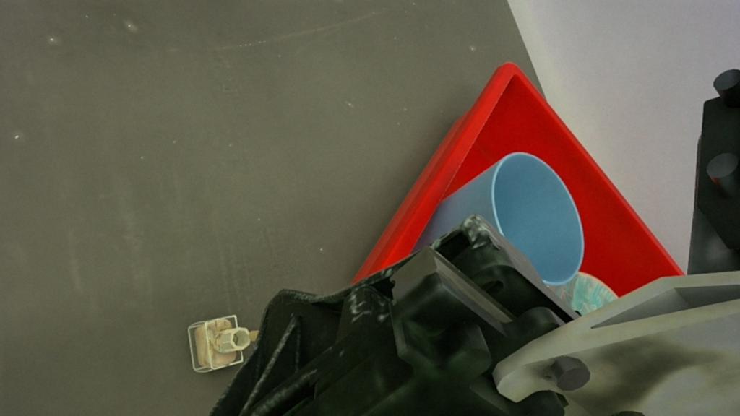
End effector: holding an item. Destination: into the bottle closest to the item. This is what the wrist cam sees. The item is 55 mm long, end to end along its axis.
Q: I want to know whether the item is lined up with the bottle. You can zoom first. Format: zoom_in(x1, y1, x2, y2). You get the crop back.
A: zoom_in(180, 270, 280, 370)
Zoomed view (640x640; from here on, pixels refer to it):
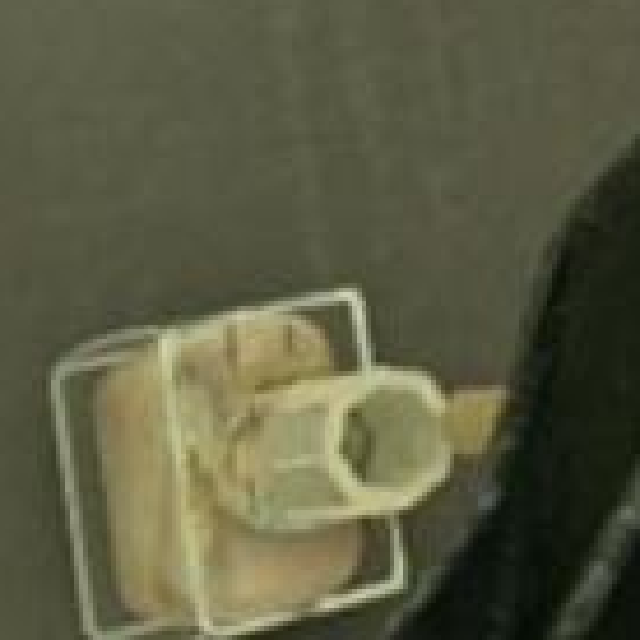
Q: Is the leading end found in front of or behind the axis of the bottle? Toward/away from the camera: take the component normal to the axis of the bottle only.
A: In front
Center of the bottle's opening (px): (389,438)
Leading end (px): (447,427)
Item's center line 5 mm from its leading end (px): (479,420)
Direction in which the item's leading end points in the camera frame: [-0.65, 0.30, 0.70]
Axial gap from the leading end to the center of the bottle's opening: 18.4 mm
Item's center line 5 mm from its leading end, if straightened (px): (472,422)
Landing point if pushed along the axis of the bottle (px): (364,443)
